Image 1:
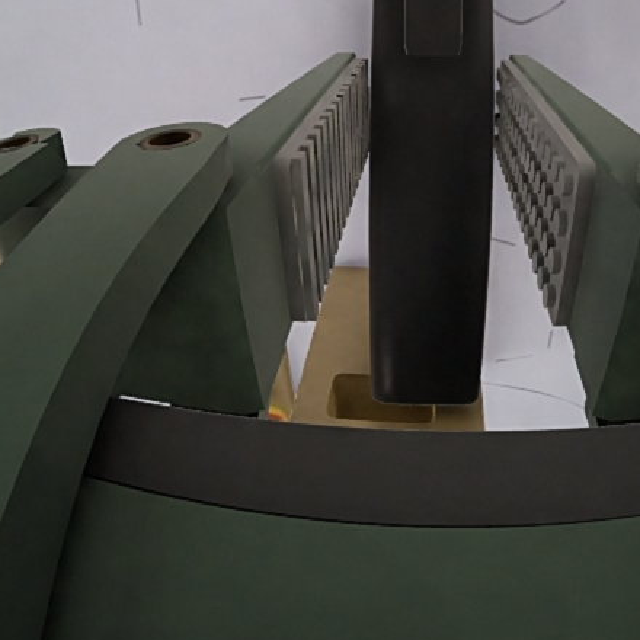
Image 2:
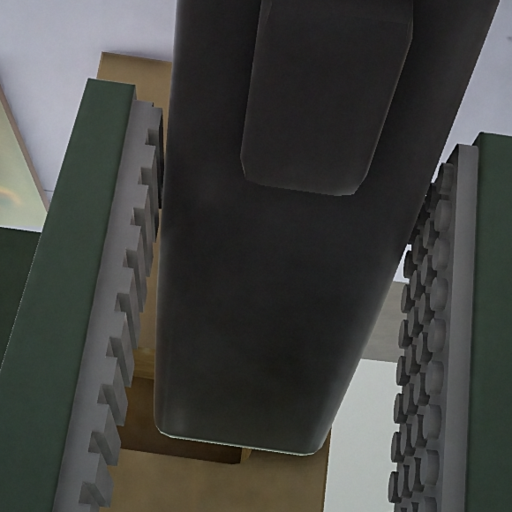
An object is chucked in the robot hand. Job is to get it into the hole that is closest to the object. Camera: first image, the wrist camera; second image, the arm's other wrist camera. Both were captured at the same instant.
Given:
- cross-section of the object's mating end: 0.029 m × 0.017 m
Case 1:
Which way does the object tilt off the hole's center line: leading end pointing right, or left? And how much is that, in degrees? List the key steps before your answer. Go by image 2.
Leading end at [241, 401]
50 mm back along its center line: [270, 266]
If it were straight, that would be at [268, 343]
The difference has a component of 4.0 px right
At about 7.68 px/mm, that's 4.0 / 7.68 = 0.5 mm
Its back end leans asin(0.5 / 50) = 1° that way, so its leading end points left
So: 1° left

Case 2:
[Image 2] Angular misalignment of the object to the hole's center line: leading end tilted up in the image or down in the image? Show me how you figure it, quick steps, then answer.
Leading end at [241, 401]
50 mm back along its center line: [270, 266]
If it were straight, that would be at [268, 343]
The difference has a component of 78.9 px up in the image
At about 7.56 px/mm, that's 78.9 / 7.56 = 10.4 mm
Its back end leans asin(10.4 / 50) = 12° that way, so its leading end points down in the image
So: Down
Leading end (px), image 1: [425, 389]
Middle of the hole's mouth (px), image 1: [382, 397]
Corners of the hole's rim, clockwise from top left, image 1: [334, 372], [435, 377], [435, 424], [324, 417]
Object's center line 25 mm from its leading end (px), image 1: [427, 310]
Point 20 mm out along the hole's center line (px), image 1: [381, 345]
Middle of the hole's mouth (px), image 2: [172, 402]
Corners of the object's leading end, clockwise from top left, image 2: [168, 346], [326, 368], [319, 460], [152, 437]
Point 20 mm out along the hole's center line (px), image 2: [172, 384]
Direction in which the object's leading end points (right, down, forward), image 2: [-0.08, 0.55, 0.83]
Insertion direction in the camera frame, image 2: [-0.07, 0.36, 0.93]
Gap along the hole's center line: 2.5 mm
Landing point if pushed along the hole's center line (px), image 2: [240, 403]
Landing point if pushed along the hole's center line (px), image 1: [424, 395]
